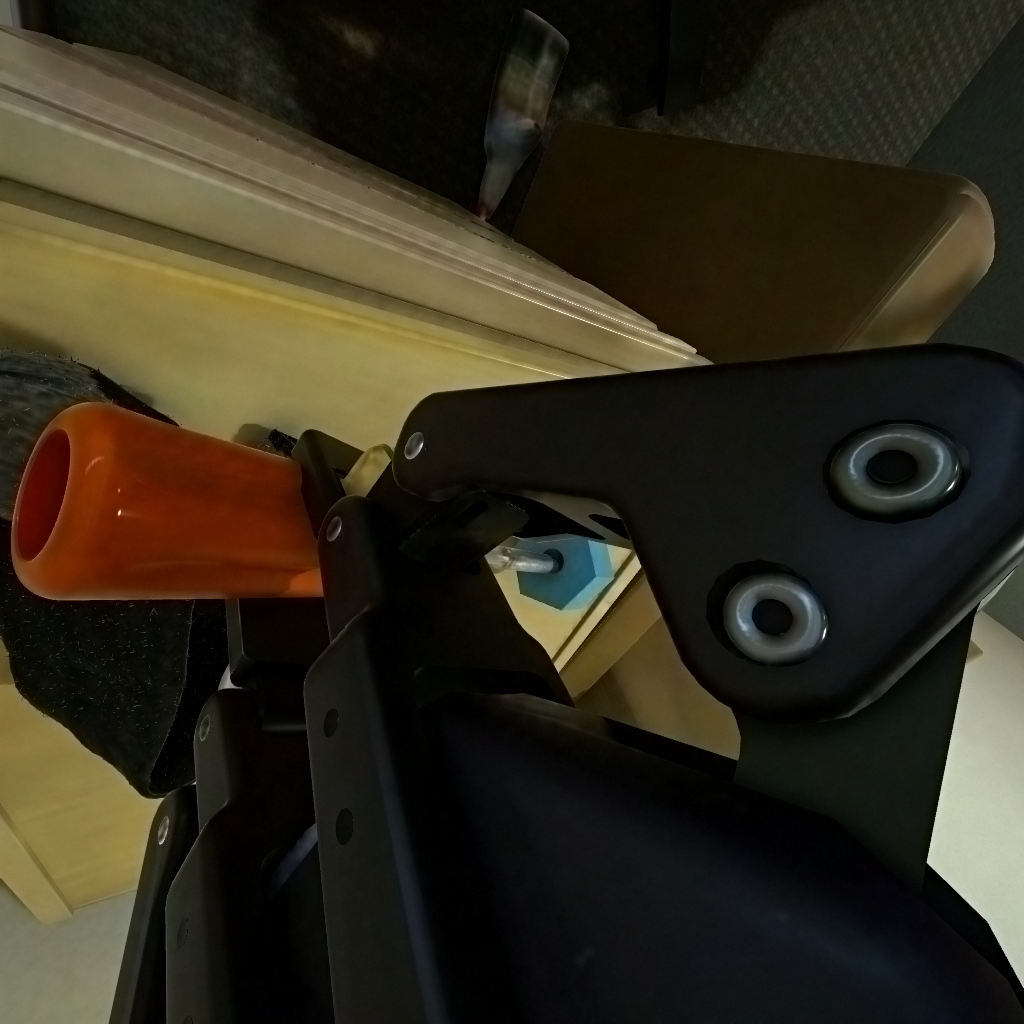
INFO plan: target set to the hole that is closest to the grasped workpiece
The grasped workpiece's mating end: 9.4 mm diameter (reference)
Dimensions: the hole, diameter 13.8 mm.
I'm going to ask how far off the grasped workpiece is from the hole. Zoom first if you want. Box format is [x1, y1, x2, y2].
[520, 520, 620, 620]
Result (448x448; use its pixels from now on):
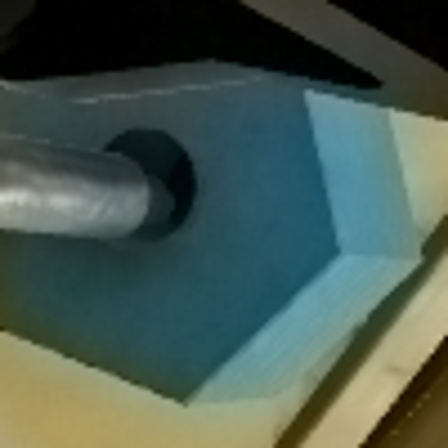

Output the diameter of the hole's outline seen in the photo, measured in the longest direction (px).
116 px

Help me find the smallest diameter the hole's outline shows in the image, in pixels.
104 px

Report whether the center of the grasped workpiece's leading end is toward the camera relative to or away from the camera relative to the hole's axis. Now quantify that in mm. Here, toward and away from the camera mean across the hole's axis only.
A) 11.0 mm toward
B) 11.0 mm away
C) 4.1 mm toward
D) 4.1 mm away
C

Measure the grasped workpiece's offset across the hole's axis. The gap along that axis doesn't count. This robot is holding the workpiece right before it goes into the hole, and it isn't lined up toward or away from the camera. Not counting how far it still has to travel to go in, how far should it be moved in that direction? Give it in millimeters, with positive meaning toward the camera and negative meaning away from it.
-4.1 mm

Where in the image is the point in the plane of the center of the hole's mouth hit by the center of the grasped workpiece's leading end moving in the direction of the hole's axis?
(171, 204)

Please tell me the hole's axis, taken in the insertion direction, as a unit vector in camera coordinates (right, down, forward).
[0.50, 0.16, 0.85]

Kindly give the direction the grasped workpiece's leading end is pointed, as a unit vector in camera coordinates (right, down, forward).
[0.49, 0.16, 0.86]

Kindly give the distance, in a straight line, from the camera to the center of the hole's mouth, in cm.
23.3 cm

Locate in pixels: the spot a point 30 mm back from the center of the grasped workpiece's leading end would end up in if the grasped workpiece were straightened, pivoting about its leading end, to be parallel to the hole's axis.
(49, 189)

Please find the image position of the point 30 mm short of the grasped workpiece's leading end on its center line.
(52, 187)

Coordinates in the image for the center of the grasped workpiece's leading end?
(167, 203)

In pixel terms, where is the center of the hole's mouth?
(142, 185)

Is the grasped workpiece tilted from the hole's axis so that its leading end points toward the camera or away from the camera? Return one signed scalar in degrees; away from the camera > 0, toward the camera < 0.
1

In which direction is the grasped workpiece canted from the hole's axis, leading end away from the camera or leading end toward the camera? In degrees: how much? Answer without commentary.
away, 1 deg
